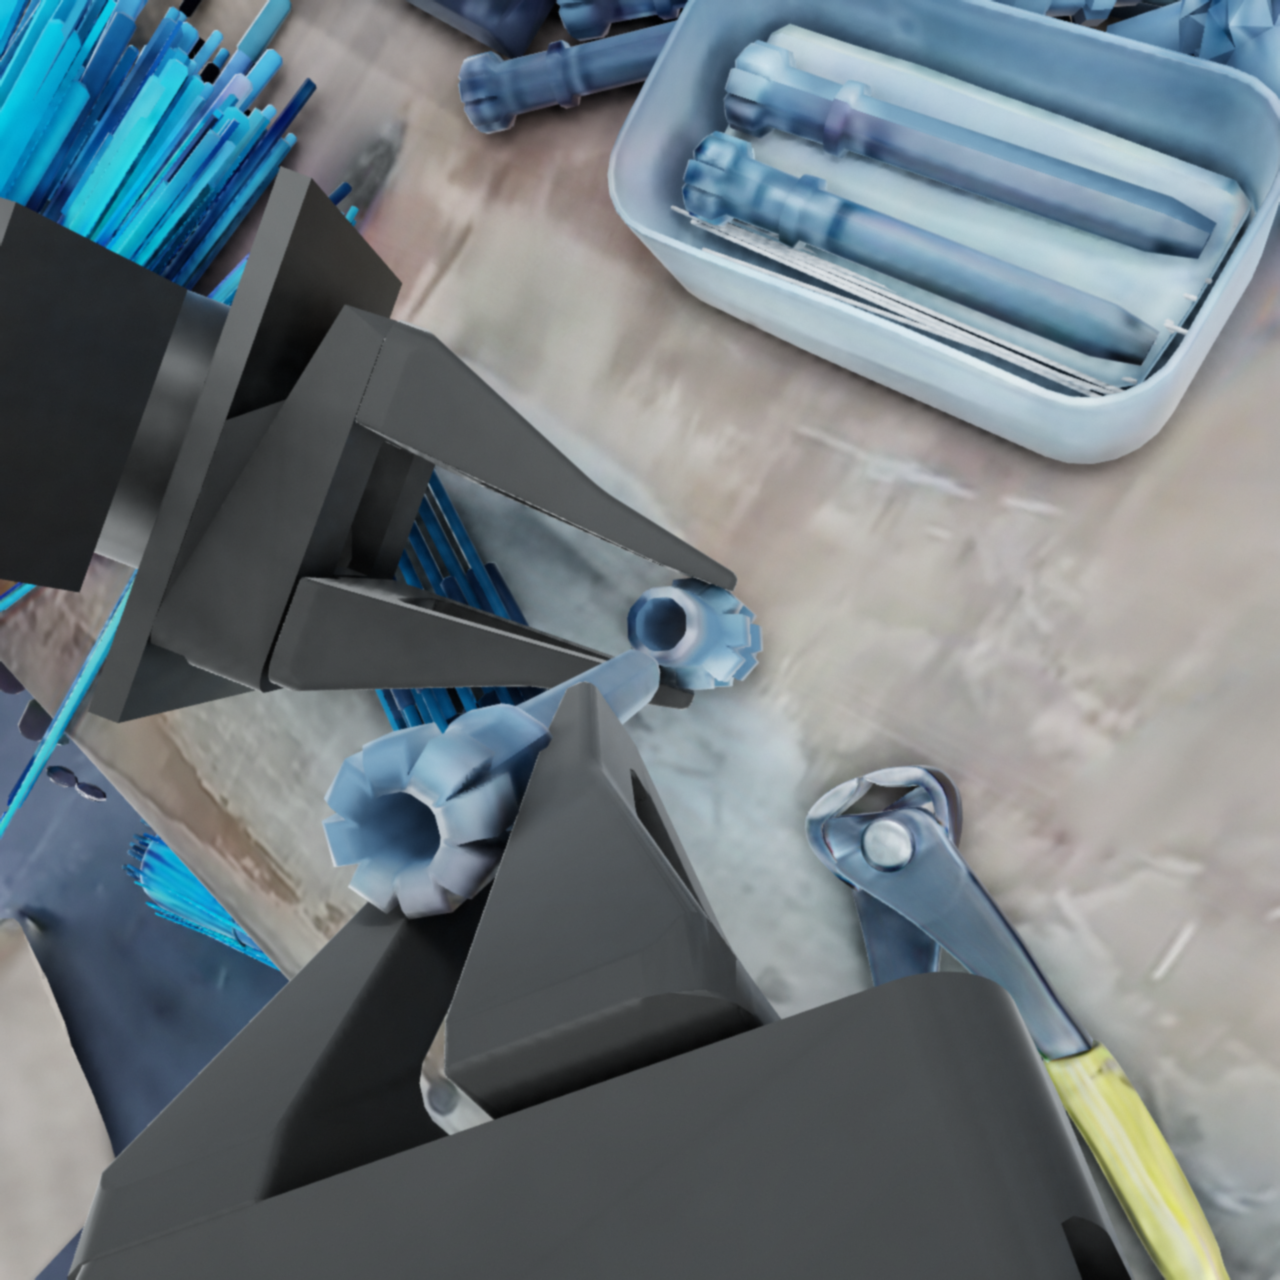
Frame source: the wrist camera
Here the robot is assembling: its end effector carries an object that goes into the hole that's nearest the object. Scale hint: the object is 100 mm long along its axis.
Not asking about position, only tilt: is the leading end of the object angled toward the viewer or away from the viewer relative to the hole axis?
away
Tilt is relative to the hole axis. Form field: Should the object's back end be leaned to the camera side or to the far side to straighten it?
The back end should be leaned 12° to the far side.
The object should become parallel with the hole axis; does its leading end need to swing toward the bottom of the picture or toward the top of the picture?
down
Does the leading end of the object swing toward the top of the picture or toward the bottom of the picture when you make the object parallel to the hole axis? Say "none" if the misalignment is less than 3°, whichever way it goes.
down
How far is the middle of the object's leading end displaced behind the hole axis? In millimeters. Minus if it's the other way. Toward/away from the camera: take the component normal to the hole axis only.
-2.2
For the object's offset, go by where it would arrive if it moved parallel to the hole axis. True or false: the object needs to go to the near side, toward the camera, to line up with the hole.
False
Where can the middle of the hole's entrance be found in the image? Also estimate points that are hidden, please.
(660, 624)
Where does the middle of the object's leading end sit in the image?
(641, 670)
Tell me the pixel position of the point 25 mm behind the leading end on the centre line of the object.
(606, 694)
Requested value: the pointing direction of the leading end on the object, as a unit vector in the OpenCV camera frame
[0.23, -0.12, 0.97]
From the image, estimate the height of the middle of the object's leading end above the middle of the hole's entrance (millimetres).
8.7
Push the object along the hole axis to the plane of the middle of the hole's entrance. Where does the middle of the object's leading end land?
(659, 674)
